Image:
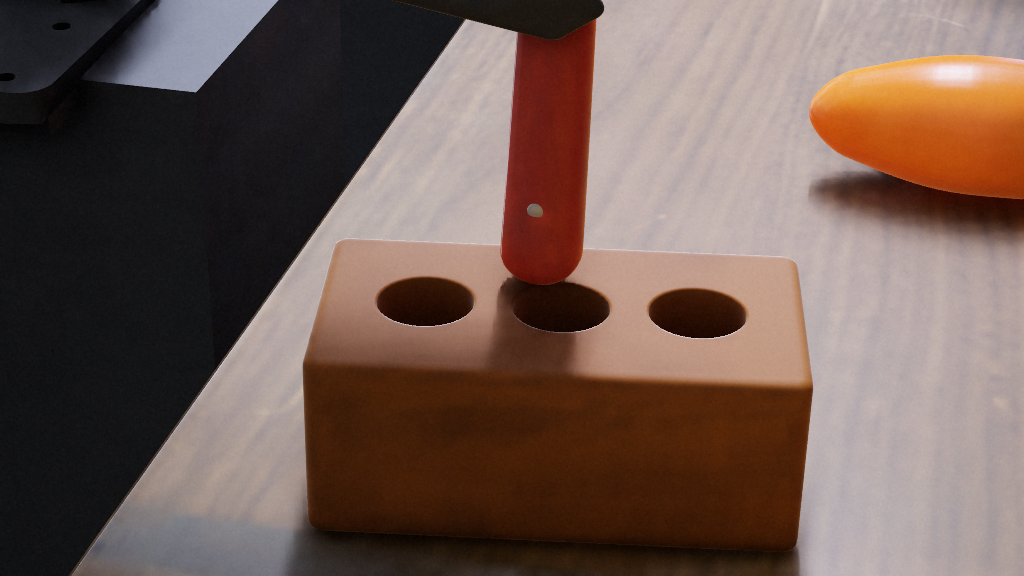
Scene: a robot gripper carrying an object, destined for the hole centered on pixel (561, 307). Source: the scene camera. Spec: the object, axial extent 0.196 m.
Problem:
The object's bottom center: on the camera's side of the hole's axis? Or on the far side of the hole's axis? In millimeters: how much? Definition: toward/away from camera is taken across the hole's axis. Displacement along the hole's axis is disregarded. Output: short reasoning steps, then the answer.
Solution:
Bottom at [540, 275], hole at [561, 307]
Gap along the axis ≈ 1.7 mm
Pushed straight in, it lands at [539, 283]
Its miss has a component of 23.6 px away from the camera
Scale that way ≈ 2.39 px/mm
Offset = 23.6 / 2.39 = 9.9 mm
=> far side, 9.9 mm

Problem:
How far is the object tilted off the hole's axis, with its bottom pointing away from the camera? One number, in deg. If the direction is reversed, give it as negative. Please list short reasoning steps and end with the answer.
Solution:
Bottom at [540, 275]
30 mm back along its center line: [545, 147]
If it were straight, that would be at [542, 145]
The difference has a component of 1.5 px towards the camera
At about 2.15 px/mm, that's 1.5 / 2.15 = 0.7 mm
Its top leans asin(0.7 / 30) = 1° that way, so its bottom points away from the camera
=> 1

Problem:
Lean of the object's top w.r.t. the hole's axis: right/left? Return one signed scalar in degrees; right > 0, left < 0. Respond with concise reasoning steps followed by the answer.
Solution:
Bottom at [540, 275]
30 mm back along its center line: [545, 147]
If it were straight, that would be at [542, 145]
The difference has a component of 3.2 px right
At about 4.97 px/mm, that's 3.2 / 4.97 = 0.6 mm
Its top leans asin(0.6 / 30) = 1° that way, so its bottom points left
=> 1

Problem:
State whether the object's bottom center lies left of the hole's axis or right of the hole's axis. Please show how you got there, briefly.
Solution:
Bottom at [540, 275], hole at [561, 307]
Gap along the axis ≈ 1.7 mm
Pushed straight in, it lands at [539, 283]
Its miss has a component of 21.8 px left
Scale that way ≈ 4.84 px/mm
Offset = 21.8 / 4.84 = 4.5 mm
=> left
